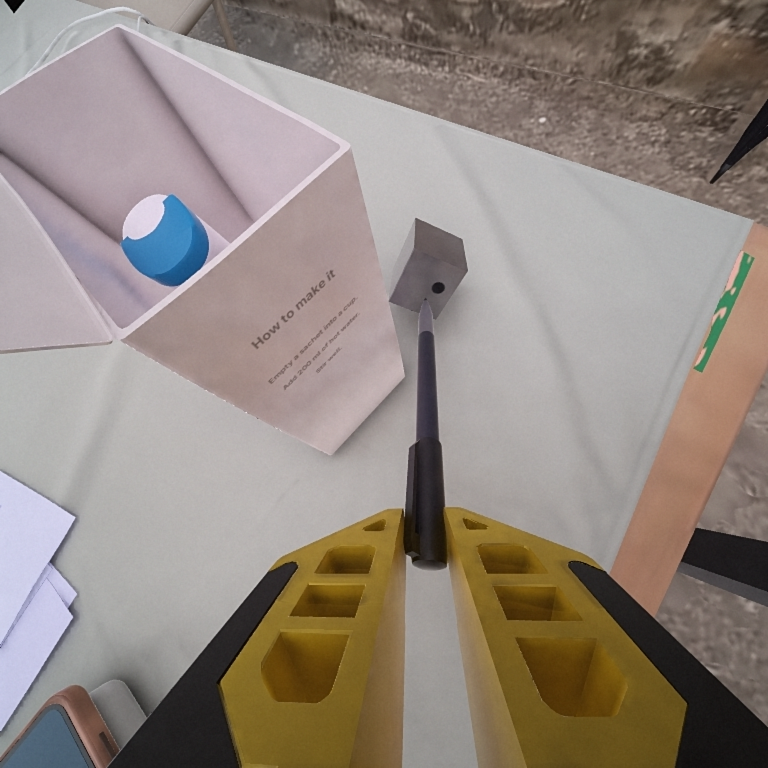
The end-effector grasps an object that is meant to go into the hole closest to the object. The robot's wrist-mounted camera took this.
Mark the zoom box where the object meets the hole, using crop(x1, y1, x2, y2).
crop(380, 250, 480, 350)
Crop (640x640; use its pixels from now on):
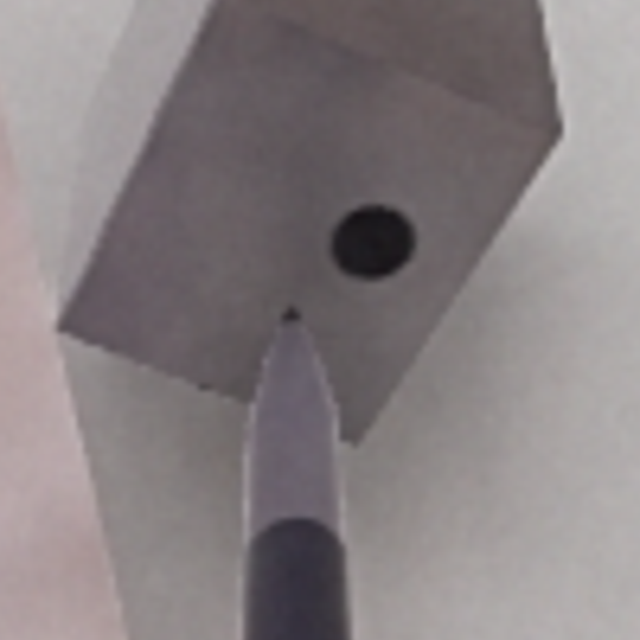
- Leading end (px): [291, 309]
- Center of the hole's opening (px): [372, 243]
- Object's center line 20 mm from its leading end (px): [292, 419]
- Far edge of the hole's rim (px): [372, 279]
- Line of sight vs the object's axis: 28.6 deg
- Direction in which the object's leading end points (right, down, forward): [0.09, -0.70, 0.71]
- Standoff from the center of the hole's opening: 1.2 mm
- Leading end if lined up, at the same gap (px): [373, 250]
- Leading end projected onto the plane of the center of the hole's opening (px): [291, 302]
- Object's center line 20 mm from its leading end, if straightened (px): [291, 436]
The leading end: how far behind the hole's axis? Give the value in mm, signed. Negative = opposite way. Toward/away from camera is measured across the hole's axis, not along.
+5.8
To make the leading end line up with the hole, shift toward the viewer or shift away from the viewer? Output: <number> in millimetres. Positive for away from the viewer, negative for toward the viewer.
-5.8
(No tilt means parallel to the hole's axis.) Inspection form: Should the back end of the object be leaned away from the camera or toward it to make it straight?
The back end should be leaned 5.1° away from the camera.
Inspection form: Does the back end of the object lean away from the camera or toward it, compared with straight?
The back end leans 5.1° toward the camera.
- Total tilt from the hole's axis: 5.1 deg
